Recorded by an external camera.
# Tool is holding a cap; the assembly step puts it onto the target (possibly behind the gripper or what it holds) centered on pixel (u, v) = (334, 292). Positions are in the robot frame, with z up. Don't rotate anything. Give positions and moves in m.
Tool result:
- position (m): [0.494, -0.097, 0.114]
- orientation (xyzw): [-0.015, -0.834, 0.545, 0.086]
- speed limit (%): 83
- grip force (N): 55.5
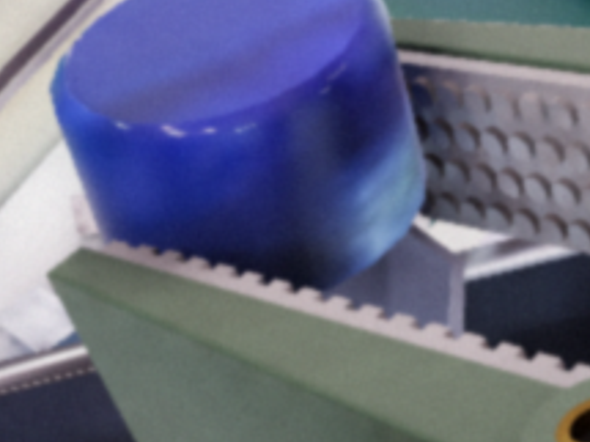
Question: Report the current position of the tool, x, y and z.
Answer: [0.494, -0.097, 0.114]
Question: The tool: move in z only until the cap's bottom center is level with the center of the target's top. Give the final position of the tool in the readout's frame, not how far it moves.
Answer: [0.494, -0.097, 0.110]
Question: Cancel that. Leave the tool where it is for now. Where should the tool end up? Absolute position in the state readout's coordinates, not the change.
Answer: [0.494, -0.097, 0.114]
